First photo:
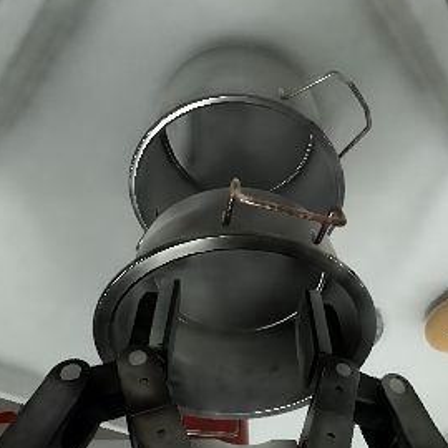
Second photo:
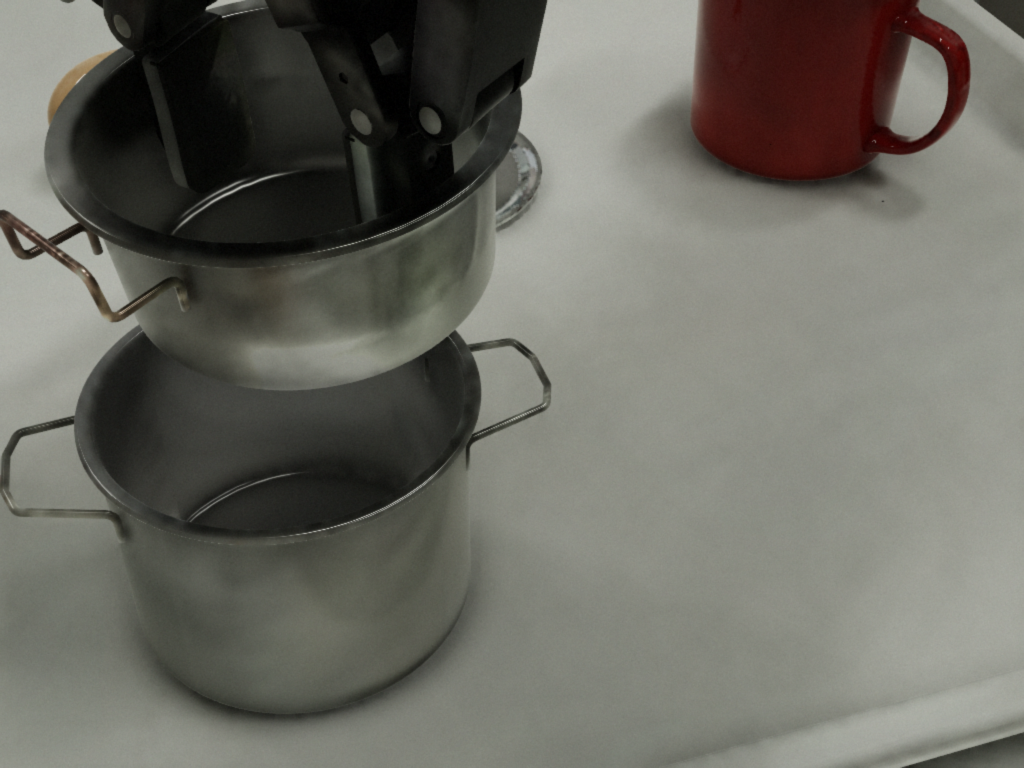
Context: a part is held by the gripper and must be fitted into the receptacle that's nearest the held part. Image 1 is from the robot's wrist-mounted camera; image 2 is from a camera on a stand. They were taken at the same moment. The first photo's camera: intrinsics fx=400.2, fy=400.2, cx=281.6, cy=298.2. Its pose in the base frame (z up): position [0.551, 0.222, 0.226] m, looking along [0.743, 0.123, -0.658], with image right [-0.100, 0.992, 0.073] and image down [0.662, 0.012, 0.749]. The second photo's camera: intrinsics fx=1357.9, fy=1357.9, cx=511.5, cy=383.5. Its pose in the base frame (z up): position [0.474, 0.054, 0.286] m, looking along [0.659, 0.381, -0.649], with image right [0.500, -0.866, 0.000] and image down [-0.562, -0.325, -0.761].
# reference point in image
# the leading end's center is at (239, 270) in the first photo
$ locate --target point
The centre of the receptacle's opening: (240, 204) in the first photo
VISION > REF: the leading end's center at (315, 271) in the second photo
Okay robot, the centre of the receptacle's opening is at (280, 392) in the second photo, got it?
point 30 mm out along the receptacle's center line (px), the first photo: (240, 248)
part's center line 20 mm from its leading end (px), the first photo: (239, 301)
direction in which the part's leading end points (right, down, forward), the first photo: [-0.08, -0.69, 0.72]
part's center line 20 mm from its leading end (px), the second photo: (302, 203)
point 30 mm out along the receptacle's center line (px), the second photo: (265, 291)
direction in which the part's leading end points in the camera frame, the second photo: [0.05, 0.71, 0.70]
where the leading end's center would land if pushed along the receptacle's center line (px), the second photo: (325, 351)
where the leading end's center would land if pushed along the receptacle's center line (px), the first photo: (239, 235)

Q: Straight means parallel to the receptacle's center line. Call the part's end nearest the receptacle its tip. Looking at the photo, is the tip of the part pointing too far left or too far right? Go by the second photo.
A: It's pointing too far right.

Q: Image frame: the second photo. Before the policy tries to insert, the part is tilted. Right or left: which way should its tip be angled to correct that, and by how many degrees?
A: Left, 4 degrees

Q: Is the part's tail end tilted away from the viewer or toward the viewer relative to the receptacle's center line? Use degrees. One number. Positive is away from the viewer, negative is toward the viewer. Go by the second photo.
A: -4

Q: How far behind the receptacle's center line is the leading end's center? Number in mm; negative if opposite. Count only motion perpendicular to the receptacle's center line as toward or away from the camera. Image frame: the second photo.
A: 13.6

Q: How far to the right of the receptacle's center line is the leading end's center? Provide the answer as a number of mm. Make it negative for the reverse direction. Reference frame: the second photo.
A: 12.0

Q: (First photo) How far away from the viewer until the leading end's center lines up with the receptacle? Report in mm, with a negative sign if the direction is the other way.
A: -18.2

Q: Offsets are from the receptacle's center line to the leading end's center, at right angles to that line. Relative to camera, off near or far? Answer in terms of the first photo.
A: Far
